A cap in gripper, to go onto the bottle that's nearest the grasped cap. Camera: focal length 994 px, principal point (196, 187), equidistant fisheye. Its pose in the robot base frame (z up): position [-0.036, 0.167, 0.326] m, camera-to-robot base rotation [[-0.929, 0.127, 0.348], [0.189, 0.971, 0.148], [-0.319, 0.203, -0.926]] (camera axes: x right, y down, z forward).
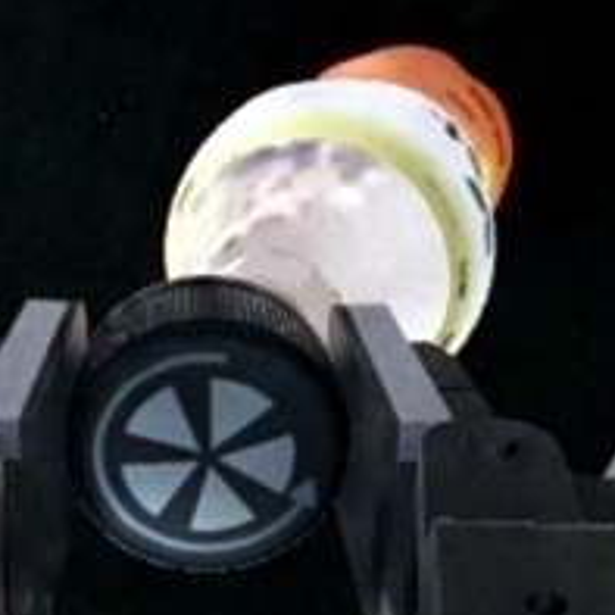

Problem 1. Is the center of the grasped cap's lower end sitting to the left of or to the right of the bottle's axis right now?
right
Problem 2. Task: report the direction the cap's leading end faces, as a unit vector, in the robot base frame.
[0.32, -0.06, -0.95]
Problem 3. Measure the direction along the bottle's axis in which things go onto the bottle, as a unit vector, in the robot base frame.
[0.00, 0.00, -1.00]
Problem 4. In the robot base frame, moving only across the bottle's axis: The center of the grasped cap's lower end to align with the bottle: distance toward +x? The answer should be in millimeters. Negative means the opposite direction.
3.6
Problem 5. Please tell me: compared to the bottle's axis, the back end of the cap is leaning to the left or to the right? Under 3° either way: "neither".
right
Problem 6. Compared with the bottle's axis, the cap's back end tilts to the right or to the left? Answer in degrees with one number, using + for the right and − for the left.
19
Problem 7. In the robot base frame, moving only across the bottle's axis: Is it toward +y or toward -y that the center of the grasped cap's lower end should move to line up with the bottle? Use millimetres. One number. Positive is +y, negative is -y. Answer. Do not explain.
4.6
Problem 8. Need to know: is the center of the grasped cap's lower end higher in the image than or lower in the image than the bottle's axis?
higher
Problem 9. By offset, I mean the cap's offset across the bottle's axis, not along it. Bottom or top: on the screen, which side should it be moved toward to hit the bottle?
bottom
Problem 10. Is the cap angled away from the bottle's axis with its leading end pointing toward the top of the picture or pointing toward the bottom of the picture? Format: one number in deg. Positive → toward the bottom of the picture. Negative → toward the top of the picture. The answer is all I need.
0
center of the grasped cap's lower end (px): (205, 396)
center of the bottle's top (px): (248, 350)
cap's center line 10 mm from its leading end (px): (207, 432)
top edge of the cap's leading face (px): (206, 273)
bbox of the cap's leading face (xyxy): [77, 274, 334, 506]
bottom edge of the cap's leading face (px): (205, 507)
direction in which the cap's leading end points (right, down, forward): [0.00, -0.21, 0.98]
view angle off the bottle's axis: 26°
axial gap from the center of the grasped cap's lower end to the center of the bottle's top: 28.8 mm
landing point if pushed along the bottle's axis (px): (266, 320)
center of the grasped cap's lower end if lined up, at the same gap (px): (186, 431)
